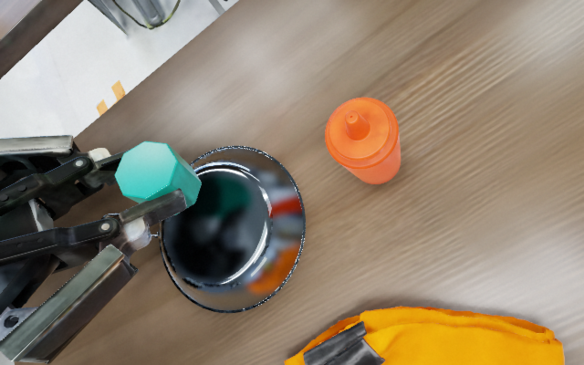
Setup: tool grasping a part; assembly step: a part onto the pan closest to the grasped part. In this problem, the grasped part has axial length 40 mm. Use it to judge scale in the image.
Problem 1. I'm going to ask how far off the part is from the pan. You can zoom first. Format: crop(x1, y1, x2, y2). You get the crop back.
crop(50, 35, 380, 365)
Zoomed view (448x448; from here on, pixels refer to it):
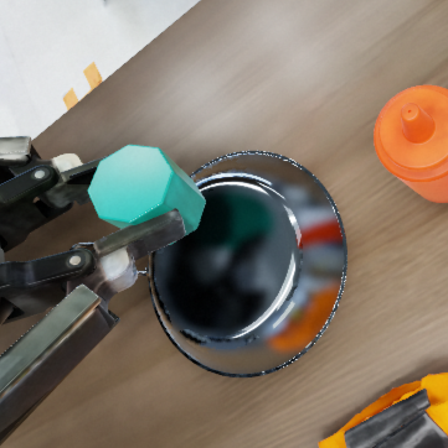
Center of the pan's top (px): (218, 257)
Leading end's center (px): (169, 210)
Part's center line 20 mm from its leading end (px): (151, 197)
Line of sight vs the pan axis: 33 degrees
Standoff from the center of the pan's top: 19 mm
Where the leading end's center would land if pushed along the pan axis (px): (191, 215)
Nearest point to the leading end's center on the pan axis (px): (197, 256)

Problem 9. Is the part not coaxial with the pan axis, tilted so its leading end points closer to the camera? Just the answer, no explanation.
No

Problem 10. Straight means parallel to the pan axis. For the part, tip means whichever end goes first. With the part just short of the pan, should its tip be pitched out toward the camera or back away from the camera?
Out toward the camera

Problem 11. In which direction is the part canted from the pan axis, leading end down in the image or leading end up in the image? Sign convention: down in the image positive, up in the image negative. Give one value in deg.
12

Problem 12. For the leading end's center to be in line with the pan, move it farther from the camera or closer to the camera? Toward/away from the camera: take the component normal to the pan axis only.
Closer

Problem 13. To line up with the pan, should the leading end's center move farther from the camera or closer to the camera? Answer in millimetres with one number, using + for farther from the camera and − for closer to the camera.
-23
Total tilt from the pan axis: 16 degrees
